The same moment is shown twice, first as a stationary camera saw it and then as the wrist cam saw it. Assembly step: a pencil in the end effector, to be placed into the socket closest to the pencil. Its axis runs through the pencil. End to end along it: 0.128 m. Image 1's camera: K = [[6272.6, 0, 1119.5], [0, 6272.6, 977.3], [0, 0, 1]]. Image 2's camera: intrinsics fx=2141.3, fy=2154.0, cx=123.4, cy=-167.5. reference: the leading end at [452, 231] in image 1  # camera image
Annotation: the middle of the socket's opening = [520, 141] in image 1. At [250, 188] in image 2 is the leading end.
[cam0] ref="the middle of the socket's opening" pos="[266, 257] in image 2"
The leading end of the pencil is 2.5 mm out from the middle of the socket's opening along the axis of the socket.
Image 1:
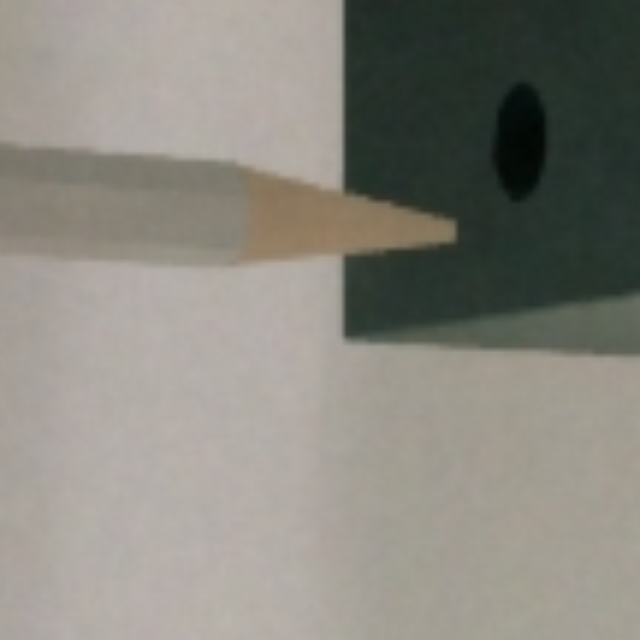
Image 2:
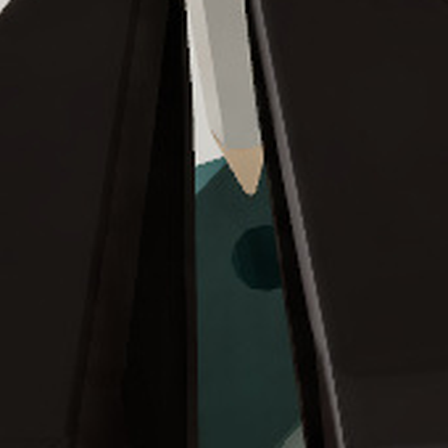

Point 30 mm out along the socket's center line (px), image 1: [33, 106]
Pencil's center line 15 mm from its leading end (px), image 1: [213, 214]
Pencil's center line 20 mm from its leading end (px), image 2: [236, 91]
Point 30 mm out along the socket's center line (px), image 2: [242, 112]
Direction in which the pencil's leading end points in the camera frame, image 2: [0.11, 0.57, 0.81]
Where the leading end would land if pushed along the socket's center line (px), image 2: [252, 200]
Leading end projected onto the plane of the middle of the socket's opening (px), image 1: [492, 234]
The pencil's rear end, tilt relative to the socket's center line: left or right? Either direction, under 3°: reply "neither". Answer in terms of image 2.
neither
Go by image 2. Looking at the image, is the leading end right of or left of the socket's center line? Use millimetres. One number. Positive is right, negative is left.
-0.5
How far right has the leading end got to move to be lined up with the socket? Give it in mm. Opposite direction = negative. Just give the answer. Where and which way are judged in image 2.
0.5
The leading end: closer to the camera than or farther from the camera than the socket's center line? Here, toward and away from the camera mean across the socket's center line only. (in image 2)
Farther
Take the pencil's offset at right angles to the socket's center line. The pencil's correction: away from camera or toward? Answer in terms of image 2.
Toward the camera.
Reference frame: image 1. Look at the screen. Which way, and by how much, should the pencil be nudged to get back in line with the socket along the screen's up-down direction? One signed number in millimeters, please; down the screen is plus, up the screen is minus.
-5.5 mm
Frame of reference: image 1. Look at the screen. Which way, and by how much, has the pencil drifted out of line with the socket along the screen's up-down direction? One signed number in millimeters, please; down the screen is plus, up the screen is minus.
+5.5 mm
